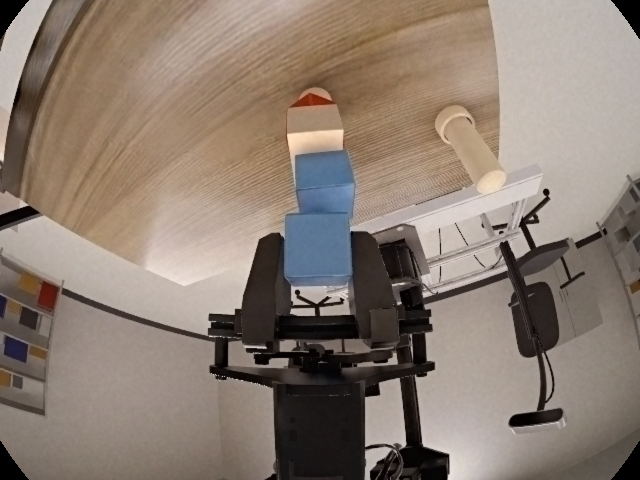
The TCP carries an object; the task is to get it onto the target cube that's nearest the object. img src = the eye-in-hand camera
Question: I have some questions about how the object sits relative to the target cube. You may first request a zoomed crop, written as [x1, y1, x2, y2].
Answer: [260, 160, 400, 300]
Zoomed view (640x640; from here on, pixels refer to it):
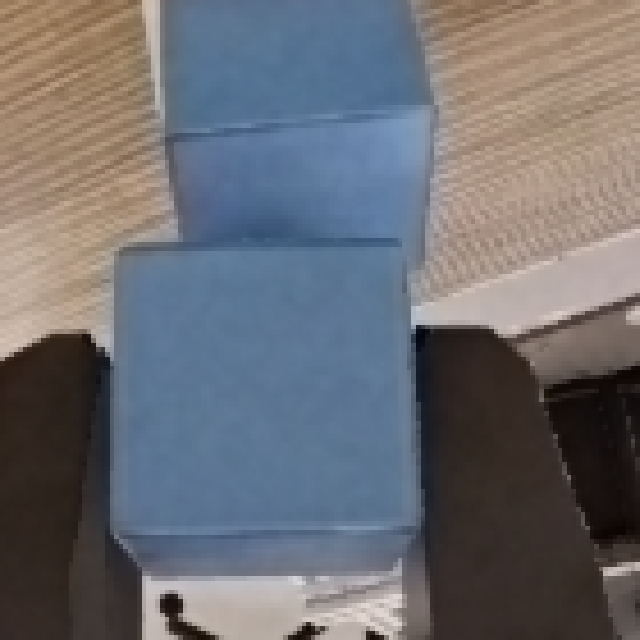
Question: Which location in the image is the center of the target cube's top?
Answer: x=304, y=209
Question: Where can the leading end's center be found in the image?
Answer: x=261, y=292
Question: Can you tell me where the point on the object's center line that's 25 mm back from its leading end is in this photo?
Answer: x=266, y=520
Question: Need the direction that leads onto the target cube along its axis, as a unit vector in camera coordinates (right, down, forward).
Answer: [-0.08, -0.85, 0.52]
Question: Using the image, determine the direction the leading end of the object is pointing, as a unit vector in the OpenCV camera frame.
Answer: [-0.02, -0.95, 0.30]
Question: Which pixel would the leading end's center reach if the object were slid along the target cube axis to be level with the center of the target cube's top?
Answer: x=254, y=212
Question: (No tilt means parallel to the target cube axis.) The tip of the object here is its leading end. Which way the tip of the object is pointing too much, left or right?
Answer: It points too much to the right.
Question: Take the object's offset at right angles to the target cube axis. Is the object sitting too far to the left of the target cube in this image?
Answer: Yes
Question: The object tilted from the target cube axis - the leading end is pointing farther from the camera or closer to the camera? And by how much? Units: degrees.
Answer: Closer, 13.2°
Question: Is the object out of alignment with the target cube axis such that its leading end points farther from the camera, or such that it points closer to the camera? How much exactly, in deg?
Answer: Closer, 13.2°
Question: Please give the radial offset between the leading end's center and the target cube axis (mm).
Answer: 5.7 mm
